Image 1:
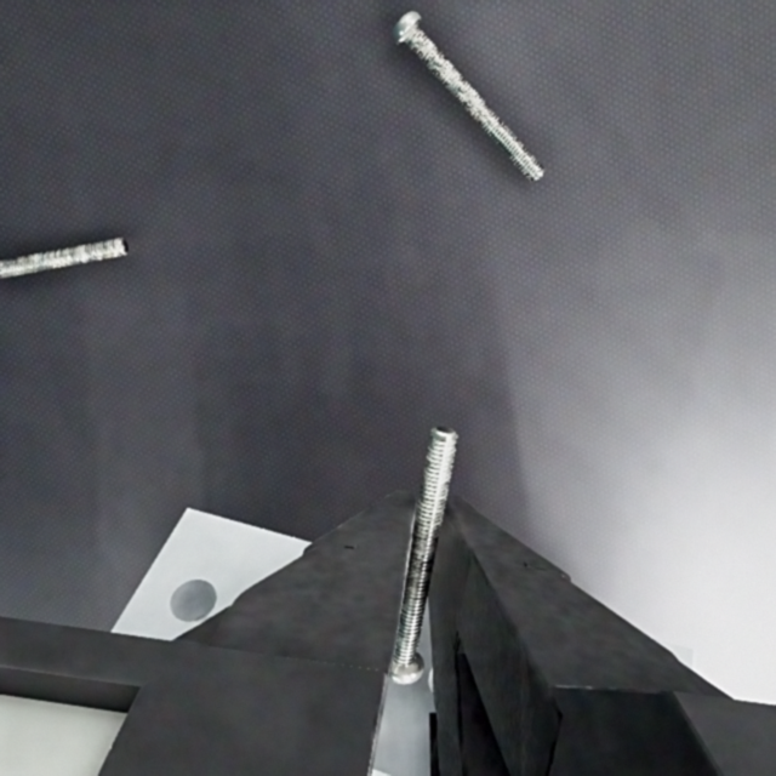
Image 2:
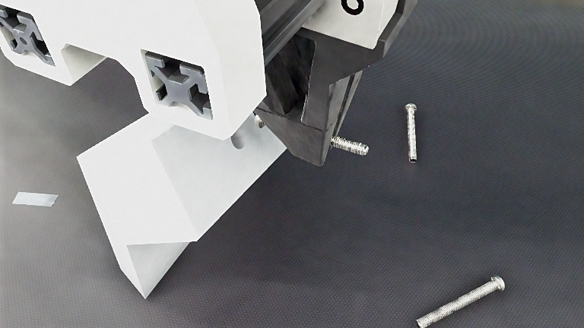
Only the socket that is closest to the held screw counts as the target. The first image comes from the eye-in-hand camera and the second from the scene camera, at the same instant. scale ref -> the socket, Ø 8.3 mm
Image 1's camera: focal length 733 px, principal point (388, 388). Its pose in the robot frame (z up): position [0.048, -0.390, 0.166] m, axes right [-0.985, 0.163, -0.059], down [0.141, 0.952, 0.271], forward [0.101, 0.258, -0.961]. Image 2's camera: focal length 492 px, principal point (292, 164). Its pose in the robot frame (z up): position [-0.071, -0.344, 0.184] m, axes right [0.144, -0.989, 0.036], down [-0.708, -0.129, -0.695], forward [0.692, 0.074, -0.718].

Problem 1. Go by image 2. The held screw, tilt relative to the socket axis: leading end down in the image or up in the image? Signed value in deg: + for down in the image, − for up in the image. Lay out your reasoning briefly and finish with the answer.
Leading end at (256, 117)
30 mm back along its center line: (332, 140)
If it were straight, that would be at (328, 101)
The difference has a component of 38.9 px down in the image
At about 2.95 px/mm, that's 38.9 / 2.95 = 13.2 mm
Its rear end leans asin(13.2 / 30) = 26° that way, so its leading end points up in the image
Final answer: -26
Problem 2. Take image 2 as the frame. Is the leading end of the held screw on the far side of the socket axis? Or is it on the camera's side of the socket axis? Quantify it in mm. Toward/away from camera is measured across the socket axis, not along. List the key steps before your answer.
Image 2: leading end at (256, 117), socket at (238, 138)
Image 1: leading end at (400, 673), socket at (453, 681)
Let g be the gap along the axis, d the offset away from image 2's camera, and s the offset downward in image 2
s ≈ -6.0 mm
In image 2 it looks 8.2 mm out along the axis: 0.79 g + 0.61 d + 0.01 s = 8.2
In image 1 it looks -8.6 mm across the axis (right is positive): -0.91 d + 0.42 s = -8.6
Solving: g = 5.3 mm, d = 6.7 mm
Final answer: far side, 6.7 mm
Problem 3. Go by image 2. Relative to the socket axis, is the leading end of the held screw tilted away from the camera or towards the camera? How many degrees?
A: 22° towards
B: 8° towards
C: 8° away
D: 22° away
B
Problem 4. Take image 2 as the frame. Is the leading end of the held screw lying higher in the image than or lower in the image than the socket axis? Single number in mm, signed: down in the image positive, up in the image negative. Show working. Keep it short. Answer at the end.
Leading end at (256, 117), socket at (238, 138)
Gap along the axis ≈ 5.3 mm
Pushed straight in, it lands at (245, 119)
Its miss has a component of 16.4 px up in the image
Scale that way ≈ 2.74 px/mm
Offset = 16.4 / 2.74 = 6.0 mm
Final answer: -6.0
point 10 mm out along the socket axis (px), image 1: (457, 654)
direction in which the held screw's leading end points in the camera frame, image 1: [-0.14, 0.93, 0.33]
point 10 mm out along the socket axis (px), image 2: (260, 133)
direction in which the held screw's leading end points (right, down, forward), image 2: [-0.90, -0.30, 0.32]
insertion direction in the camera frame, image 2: [-0.84, 0.12, 0.53]
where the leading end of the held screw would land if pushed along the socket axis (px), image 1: (400, 687)
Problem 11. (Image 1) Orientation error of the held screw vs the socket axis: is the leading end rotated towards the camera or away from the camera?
towards
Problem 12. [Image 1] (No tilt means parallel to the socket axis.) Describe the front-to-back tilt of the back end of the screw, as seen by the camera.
Leaning away from the camera
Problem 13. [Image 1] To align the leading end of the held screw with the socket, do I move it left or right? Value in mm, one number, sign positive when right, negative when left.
8.8
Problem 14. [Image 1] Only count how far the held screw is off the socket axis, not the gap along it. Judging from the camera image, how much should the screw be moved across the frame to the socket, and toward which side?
8.8 mm toward the right
